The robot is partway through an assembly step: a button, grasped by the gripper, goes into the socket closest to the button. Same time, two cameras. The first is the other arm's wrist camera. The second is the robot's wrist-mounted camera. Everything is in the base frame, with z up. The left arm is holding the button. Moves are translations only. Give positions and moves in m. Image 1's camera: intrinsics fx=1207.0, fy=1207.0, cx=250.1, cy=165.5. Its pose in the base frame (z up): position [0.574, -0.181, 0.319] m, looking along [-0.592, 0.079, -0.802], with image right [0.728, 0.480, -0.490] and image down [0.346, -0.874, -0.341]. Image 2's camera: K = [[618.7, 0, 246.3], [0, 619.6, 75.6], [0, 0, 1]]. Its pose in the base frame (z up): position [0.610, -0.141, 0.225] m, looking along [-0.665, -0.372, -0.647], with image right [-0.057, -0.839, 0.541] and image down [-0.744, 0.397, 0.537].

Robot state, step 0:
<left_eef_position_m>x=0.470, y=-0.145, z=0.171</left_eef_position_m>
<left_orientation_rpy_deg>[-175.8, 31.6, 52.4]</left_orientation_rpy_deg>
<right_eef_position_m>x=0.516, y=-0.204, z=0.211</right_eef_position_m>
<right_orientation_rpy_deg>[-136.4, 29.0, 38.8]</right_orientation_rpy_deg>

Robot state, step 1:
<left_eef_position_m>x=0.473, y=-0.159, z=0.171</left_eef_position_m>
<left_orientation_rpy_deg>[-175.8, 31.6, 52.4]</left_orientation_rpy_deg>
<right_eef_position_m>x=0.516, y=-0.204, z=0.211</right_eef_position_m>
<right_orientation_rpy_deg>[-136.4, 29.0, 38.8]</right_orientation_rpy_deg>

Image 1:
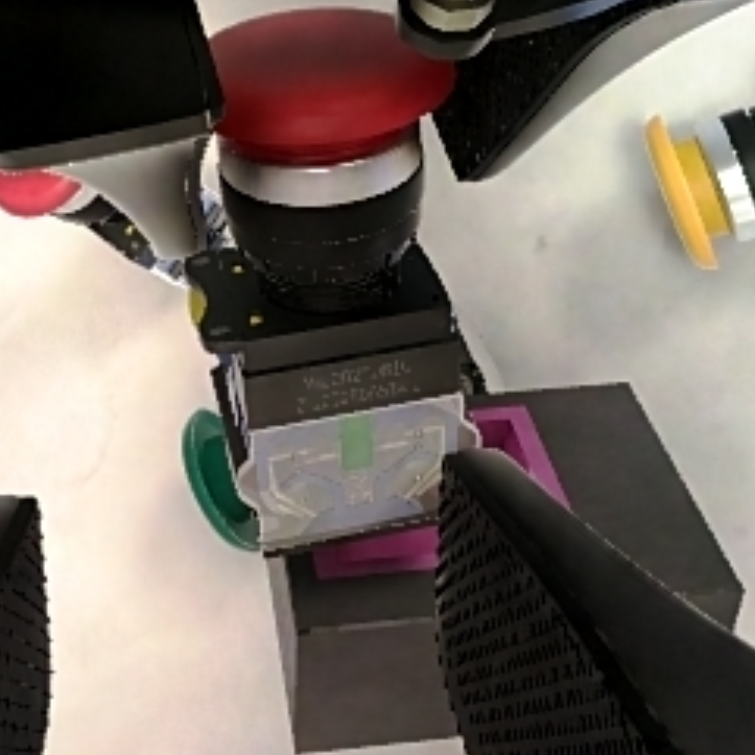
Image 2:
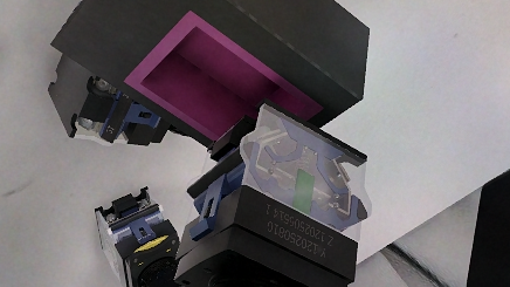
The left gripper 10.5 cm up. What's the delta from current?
x=0.000, y=0.000, z=0.105
